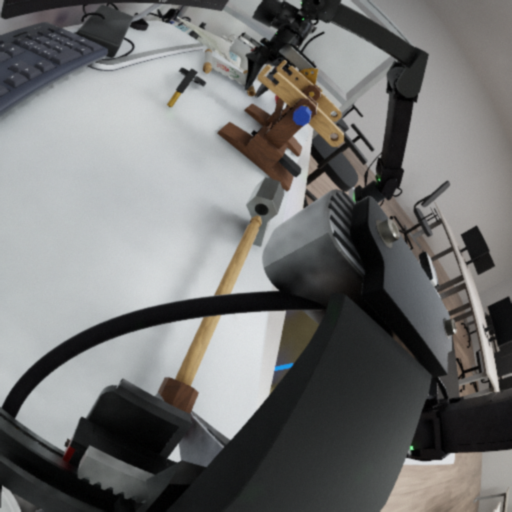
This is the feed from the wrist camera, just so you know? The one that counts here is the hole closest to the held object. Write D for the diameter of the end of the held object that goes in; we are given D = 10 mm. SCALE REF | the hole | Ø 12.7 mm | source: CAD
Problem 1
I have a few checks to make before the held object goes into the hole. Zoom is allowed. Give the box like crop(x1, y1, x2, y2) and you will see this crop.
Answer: crop(210, 170, 310, 270)
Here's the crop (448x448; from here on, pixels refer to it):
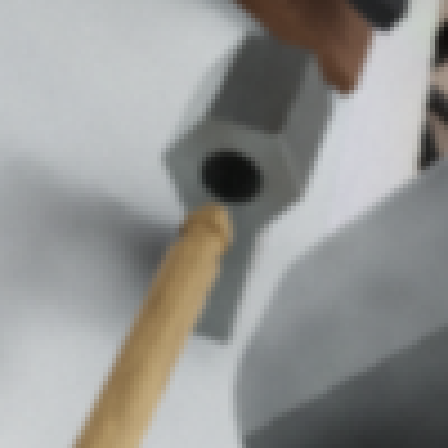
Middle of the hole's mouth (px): (231, 177)
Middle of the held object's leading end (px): (215, 214)
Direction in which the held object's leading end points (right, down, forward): [0.29, -0.71, 0.64]
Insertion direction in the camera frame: [0.26, -0.69, 0.68]
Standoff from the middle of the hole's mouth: 5.2 mm
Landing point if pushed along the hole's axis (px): (221, 199)
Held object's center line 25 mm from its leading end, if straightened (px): (180, 294)
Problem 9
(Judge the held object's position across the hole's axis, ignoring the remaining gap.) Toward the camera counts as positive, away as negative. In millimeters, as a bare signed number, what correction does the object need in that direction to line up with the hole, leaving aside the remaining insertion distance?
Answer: 6.0
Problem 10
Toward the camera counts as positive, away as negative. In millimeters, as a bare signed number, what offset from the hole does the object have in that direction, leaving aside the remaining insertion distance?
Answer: -6.0
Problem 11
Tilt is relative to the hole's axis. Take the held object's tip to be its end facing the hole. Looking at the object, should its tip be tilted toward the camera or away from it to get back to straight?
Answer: away
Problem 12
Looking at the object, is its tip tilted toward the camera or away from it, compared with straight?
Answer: toward
